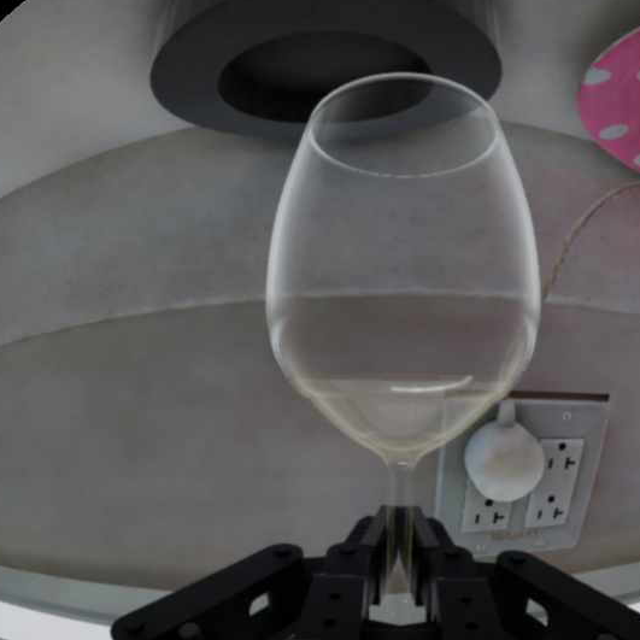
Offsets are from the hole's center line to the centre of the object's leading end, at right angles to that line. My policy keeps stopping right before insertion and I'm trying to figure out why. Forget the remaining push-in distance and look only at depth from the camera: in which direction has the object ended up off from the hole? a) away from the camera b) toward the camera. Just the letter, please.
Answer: a

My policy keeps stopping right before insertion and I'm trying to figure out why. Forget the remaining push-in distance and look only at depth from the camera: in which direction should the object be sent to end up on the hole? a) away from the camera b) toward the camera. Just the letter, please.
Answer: b

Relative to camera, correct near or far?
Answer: Near

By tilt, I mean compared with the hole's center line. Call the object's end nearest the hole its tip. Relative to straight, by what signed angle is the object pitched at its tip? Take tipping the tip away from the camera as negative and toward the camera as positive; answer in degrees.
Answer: -15°

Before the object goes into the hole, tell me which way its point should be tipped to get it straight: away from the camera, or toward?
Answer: Toward

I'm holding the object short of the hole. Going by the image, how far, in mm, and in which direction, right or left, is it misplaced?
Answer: 27.0 mm, right

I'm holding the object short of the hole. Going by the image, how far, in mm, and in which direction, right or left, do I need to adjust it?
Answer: 27.0 mm, left

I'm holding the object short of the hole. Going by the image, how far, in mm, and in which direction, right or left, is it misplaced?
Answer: 27.0 mm, right
